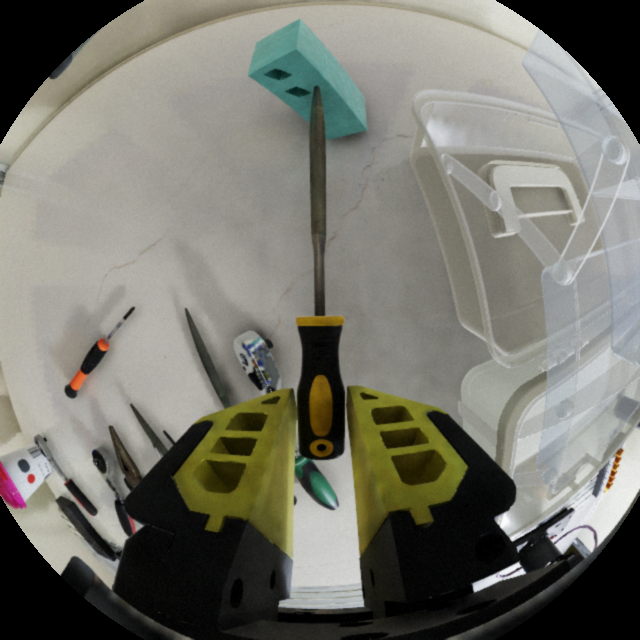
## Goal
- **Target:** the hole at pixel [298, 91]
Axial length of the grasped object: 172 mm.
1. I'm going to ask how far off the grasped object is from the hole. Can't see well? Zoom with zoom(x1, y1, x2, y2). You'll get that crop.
zoom(250, 30, 380, 160)
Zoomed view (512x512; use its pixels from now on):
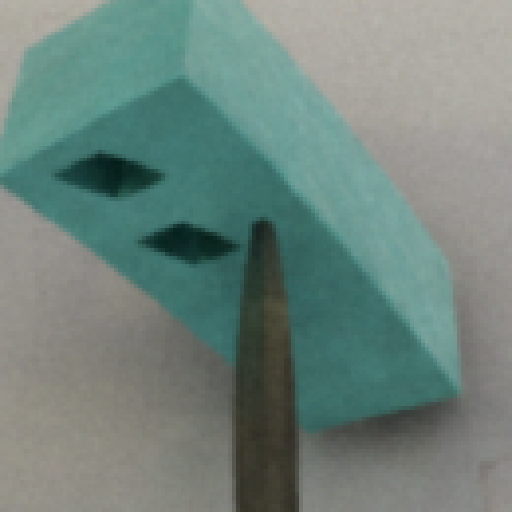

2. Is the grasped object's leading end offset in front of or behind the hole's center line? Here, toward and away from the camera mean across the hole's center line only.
in front

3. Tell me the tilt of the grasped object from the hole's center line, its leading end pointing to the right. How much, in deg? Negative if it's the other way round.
-1

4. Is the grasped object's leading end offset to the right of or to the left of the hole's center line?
right

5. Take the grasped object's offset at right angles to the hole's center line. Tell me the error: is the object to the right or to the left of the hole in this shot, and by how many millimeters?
To the right, 9.4 millimeters

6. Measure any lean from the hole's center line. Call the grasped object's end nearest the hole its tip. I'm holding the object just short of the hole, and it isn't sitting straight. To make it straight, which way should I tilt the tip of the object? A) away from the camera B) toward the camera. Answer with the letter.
B

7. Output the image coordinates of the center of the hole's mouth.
[189, 244]

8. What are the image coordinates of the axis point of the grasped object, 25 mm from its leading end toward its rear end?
[264, 343]

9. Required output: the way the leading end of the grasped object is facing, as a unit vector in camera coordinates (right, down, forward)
[-0.01, -1.00, -0.03]

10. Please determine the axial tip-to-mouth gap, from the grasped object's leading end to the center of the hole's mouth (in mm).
2.7 mm

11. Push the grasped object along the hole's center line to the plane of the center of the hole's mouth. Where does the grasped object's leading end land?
[263, 209]
